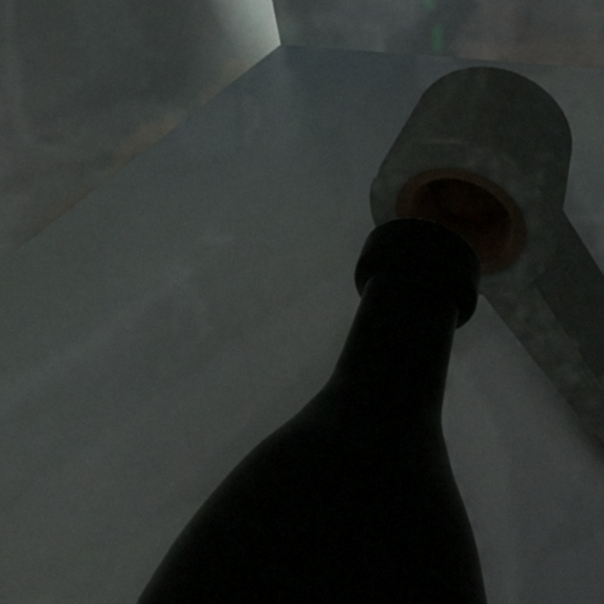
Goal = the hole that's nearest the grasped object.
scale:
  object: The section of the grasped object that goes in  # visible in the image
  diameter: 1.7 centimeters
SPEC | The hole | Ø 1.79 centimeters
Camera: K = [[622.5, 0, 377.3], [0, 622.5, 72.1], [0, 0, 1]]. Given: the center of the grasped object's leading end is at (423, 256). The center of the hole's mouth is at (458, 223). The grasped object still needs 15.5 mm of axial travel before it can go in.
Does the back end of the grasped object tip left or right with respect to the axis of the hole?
Right
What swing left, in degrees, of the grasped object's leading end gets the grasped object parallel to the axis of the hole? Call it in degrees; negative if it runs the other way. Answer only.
-5.3
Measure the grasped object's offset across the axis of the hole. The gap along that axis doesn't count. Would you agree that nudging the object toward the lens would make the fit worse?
Yes
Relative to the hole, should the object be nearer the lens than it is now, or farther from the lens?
Farther
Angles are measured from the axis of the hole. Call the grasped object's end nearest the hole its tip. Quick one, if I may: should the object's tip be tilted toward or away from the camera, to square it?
Away
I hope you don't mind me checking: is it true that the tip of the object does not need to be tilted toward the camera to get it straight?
Yes
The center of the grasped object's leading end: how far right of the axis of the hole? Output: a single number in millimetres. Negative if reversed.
-3.2
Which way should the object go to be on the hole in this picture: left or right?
right
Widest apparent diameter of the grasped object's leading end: 121 px
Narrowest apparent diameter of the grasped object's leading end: 78 px
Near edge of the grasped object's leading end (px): (437, 218)
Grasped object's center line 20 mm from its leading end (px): (386, 389)
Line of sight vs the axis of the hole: 42.5°
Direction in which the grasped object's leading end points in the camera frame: [0.27, -0.54, 0.80]
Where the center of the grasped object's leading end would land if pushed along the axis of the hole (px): (449, 191)
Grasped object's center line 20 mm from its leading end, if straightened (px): (374, 376)
